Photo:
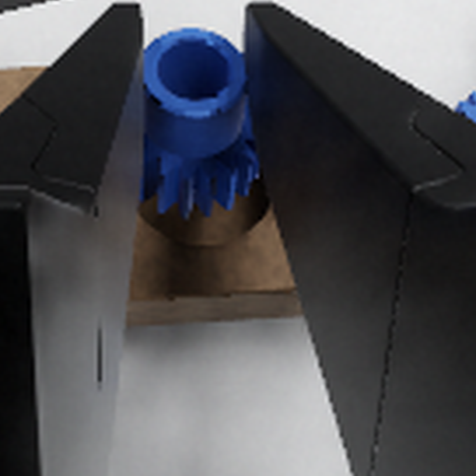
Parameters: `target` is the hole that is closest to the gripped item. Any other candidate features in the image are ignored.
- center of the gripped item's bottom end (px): (187, 150)
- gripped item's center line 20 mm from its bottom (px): (193, 71)
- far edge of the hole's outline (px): (207, 87)
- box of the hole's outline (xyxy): [119, 87, 279, 245]
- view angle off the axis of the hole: 21 degrees
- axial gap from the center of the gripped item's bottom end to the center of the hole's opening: 0.0029 m
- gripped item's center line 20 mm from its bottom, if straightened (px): (193, 96)
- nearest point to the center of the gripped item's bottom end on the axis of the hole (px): (199, 154)
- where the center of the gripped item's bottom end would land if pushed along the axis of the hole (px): (187, 157)
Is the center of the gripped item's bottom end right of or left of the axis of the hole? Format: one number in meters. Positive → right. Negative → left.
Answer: -0.0019
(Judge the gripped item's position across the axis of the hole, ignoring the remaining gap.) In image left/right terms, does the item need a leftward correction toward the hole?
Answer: No
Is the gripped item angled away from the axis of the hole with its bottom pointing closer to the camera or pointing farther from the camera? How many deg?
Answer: closer, 12 degrees
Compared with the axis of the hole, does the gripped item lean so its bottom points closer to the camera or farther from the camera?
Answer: closer
